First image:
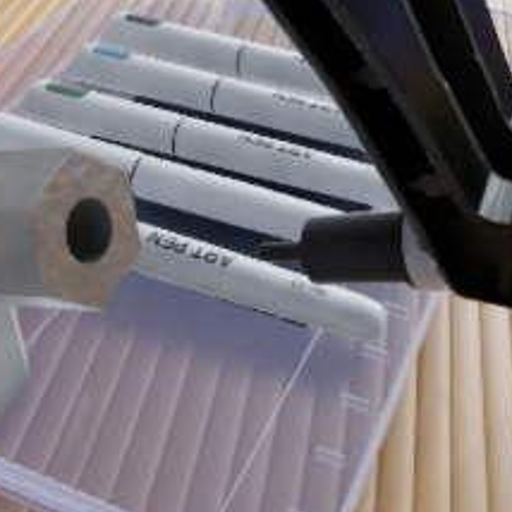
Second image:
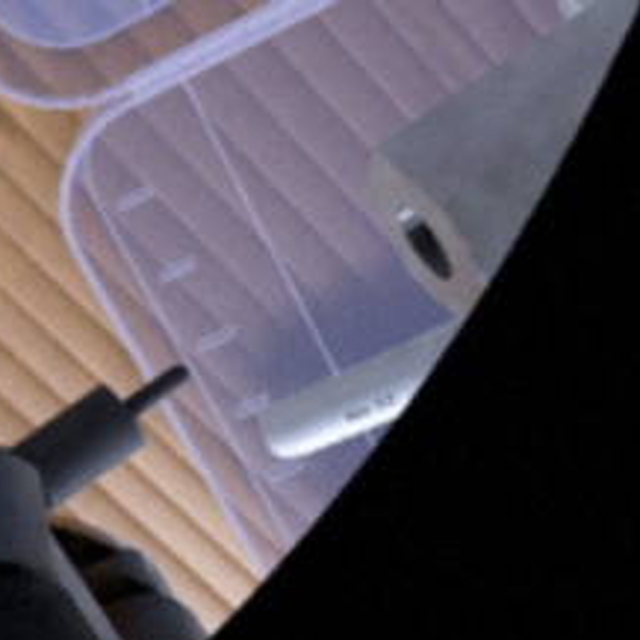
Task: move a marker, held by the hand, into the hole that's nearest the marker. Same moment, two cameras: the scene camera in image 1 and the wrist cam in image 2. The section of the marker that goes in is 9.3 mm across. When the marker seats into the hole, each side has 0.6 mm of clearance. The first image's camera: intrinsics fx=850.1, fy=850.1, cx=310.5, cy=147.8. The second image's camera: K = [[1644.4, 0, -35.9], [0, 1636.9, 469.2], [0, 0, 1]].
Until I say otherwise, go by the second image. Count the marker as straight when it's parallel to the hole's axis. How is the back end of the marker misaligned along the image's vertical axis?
Tilted down
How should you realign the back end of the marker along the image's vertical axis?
Tilt it up
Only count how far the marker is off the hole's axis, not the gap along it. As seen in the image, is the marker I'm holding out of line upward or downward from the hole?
upward
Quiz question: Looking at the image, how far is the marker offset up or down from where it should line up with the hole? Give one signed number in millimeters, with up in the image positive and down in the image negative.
+3 mm
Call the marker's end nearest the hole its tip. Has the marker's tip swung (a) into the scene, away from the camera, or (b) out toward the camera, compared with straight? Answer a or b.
a
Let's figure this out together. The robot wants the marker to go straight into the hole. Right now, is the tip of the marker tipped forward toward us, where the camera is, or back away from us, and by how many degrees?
Back away from us, 5 degrees.
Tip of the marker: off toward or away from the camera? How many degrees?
Away, 5°
